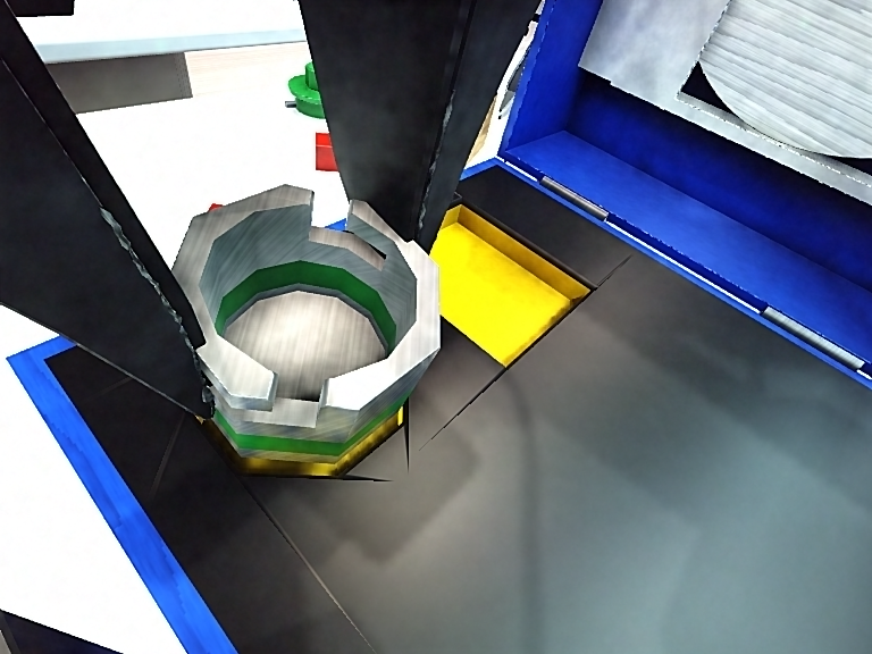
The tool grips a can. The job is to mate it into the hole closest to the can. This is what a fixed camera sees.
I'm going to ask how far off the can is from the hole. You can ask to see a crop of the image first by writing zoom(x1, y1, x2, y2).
zoom(50, 210, 450, 610)
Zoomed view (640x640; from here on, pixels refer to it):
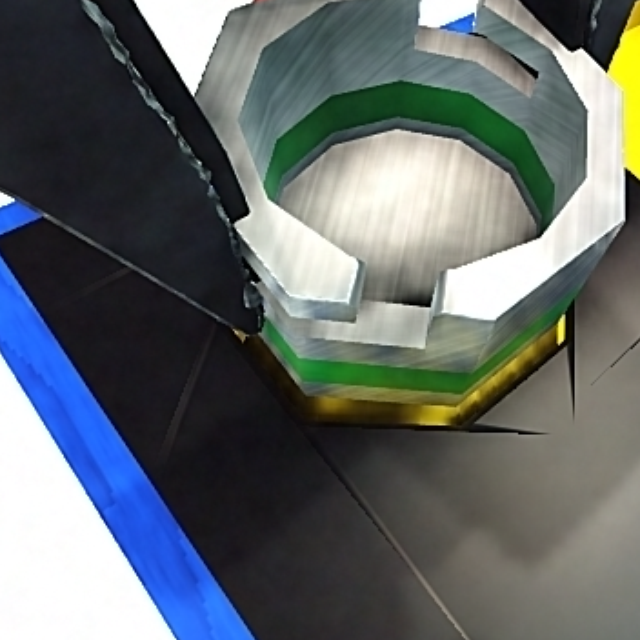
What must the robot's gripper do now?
Swing the can's top 5.0° left and 10.8° away from the camera, pivoting on its bottom. Then push it straight in.
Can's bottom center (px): (409, 246)
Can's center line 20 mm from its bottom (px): (421, 167)
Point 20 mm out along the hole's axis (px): (407, 171)
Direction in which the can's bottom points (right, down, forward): [-0.30, 0.51, 0.81]
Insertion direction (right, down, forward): [-0.18, 0.66, 0.73]
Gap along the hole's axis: 5.0 mm
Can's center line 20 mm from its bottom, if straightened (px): (403, 141)
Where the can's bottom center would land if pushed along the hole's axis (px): (410, 268)
